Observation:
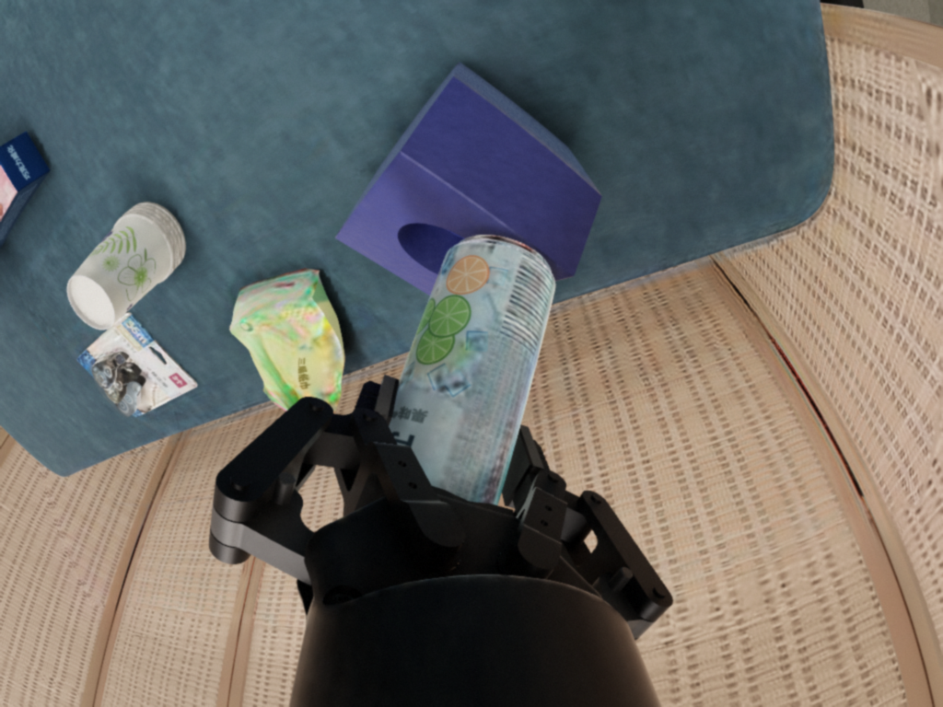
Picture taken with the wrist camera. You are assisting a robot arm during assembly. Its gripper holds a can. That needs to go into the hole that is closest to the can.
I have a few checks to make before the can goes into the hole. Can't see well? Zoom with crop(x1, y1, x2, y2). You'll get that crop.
crop(320, 120, 710, 510)
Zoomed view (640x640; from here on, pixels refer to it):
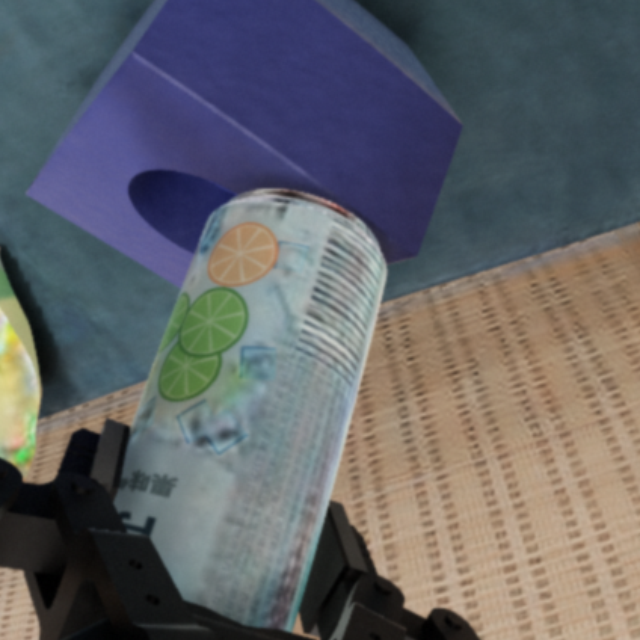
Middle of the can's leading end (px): (299, 239)
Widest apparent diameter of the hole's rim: 175 px
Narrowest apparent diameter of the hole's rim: 73 px
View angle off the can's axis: 59 degrees
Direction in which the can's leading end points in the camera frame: [0.28, -0.90, 0.33]
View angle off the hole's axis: 66 degrees
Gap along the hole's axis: 3.8 mm
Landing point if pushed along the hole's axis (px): (304, 228)
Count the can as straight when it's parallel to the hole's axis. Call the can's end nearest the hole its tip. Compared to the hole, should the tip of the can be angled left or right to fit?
Right.
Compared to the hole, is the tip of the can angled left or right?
Left.
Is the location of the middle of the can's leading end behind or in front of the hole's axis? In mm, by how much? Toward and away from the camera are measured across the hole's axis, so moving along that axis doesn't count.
In front, 27.3 mm
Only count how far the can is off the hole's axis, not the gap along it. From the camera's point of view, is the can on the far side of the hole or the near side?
The near side
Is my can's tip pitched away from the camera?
Yes.
